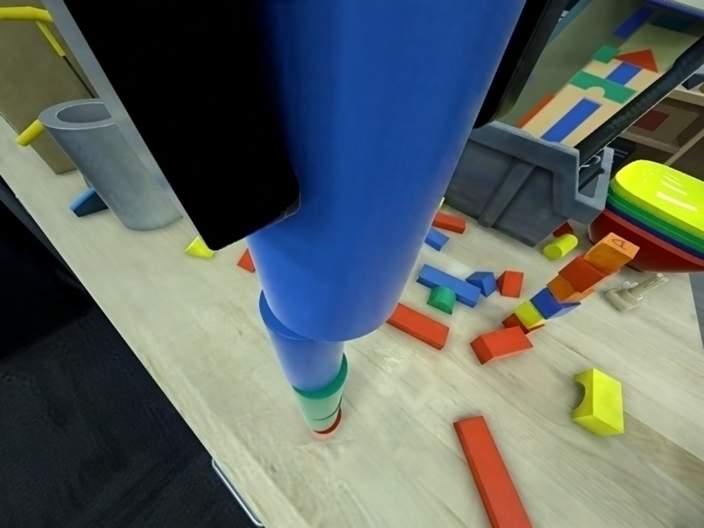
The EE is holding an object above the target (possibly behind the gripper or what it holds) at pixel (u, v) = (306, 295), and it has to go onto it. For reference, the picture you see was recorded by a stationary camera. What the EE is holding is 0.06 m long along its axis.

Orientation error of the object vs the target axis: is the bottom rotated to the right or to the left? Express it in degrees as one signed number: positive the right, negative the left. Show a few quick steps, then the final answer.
Bottom at (334, 278)
30 mm back along its center line: (339, 138)
If it were straight, that would be at (345, 139)
The difference has a component of 5.6 px to the left
At about 7.82 px/mm, that's 5.6 / 7.82 = 0.7 mm
Its tail end leans asin(0.7 / 30) = 1° that way, so its bottom points to the right
So: 1
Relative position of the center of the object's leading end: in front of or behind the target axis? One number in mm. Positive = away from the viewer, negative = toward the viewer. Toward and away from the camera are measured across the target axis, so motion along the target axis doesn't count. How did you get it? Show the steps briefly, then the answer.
Bottom at (334, 278), target at (306, 295)
Gap along the axis ≈ 24.7 mm
Pushed straight on, it lands at (330, 327)
Its miss has a component of 32.2 px toward the viewer
Scale that way ≈ 2.9 px/mm
Offset = 32.2 / 2.9 = 11.1 mm
So: -11.1
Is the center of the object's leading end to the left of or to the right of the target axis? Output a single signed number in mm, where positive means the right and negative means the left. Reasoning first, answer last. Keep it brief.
Bottom at (334, 278), target at (306, 295)
Gap along the axis ≈ 24.7 mm
Pushed straight on, it lands at (330, 327)
Its miss has a component of 23.3 px to the right
Scale that way ≈ 3.28 px/mm
Offset = 23.3 / 3.28 = 7.1 mm
So: 7.1
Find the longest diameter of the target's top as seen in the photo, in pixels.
95
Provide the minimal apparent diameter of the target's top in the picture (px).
79
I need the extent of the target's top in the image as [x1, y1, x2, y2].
[259, 260, 352, 339]
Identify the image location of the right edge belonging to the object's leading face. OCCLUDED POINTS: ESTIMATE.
(399, 276)
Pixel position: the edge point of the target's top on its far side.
(307, 260)
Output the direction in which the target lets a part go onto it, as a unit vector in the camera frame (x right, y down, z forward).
[-0.10, 0.63, 0.77]
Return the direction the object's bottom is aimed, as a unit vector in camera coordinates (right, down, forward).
[-0.08, 0.64, 0.77]
